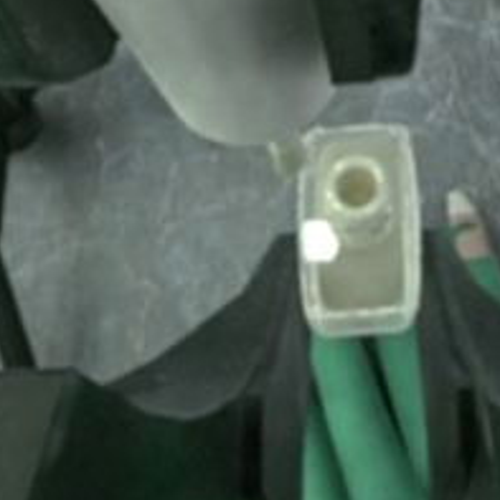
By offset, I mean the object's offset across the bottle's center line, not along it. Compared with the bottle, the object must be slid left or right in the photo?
Right
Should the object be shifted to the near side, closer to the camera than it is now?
No
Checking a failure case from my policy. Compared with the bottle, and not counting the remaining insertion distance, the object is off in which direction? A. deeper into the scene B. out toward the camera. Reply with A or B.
B
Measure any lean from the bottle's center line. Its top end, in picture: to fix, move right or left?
right
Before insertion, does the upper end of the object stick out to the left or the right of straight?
left
